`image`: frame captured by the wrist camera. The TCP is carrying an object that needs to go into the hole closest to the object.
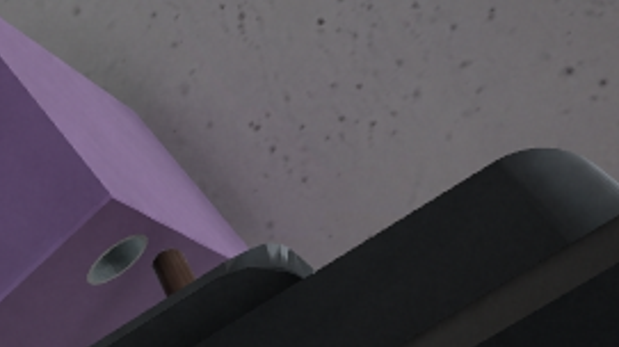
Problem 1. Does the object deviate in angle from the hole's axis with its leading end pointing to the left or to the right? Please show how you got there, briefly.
Leading end at (165, 256)
10 mm back along its center line: (193, 312)
If it were straight, that would be at (206, 308)
The difference has a component of 12.7 px to the left
At about 7.18 px/mm, that's 12.7 / 7.18 = 1.8 mm
Its rear end leans asin(1.8 / 10) = 10° that way, so its leading end points to the right
So: Right
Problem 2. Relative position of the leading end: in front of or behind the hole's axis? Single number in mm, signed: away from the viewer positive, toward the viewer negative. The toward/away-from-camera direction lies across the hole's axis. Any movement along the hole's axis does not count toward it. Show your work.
Leading end at (165, 256), hole at (117, 259)
Gap along the axis ≈ 2.1 mm
Pushed straight in, it lands at (156, 245)
Its miss has a component of 13.2 px away from the viewer
Scale that way ≈ 2.61 px/mm
Offset = 13.2 / 2.61 = 5.1 mm
So: 5.1
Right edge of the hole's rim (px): (142, 240)
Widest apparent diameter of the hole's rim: 63 px
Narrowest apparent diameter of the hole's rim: 23 px
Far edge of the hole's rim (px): (125, 268)
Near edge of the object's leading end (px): (160, 249)
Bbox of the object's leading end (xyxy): [149, 245, 180, 266]
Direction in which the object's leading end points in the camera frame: [-0.39, -0.78, 0.49]
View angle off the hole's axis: 68°
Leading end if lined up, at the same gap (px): (126, 270)
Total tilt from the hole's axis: 13°
